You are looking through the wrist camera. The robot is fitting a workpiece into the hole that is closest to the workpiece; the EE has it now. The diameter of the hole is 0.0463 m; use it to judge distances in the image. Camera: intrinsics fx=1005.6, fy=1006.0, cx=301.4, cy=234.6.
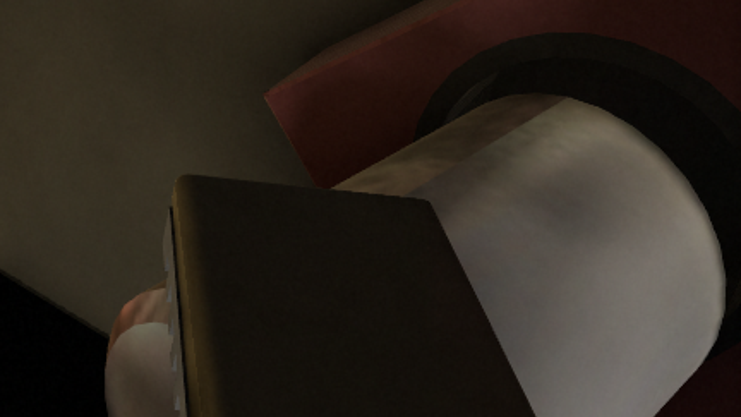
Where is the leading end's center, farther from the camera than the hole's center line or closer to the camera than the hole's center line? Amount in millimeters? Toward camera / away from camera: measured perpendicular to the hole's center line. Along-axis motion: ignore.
0.8 mm farther
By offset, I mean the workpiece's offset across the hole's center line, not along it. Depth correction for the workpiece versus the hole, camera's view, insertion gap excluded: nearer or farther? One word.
nearer
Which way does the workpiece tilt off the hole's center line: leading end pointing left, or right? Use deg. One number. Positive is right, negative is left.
11
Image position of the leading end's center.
(563, 250)
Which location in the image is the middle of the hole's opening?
(581, 216)
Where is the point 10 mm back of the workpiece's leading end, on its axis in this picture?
(521, 283)
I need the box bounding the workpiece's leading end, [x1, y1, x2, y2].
[431, 91, 729, 396]
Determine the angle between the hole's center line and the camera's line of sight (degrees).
37
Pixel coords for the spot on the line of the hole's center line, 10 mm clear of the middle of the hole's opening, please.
(554, 253)
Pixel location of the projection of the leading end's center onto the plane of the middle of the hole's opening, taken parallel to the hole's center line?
(583, 223)
